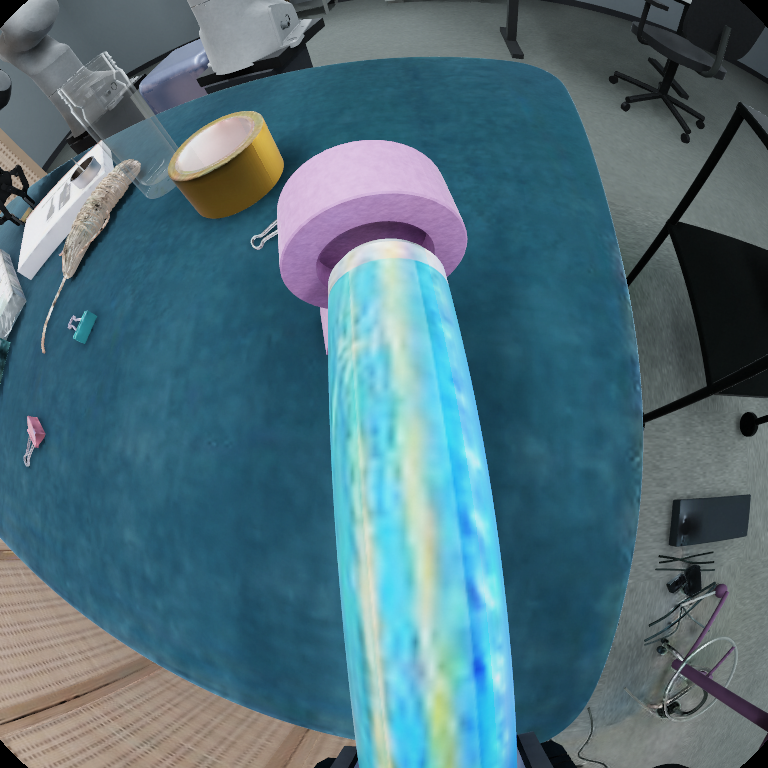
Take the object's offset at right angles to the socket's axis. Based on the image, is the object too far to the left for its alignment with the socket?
No
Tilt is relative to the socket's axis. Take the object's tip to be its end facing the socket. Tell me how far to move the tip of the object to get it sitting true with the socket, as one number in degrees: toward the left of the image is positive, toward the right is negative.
5°
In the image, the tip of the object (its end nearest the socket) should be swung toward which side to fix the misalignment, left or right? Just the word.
left
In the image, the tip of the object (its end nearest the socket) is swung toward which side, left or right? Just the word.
right
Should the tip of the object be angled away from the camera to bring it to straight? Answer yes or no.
no
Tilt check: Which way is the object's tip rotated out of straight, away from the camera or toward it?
The tip is rotated 10° away from the camera.
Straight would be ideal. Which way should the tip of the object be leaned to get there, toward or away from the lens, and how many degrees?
Toward the lens, 10°
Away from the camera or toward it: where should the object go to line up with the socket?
Away from it
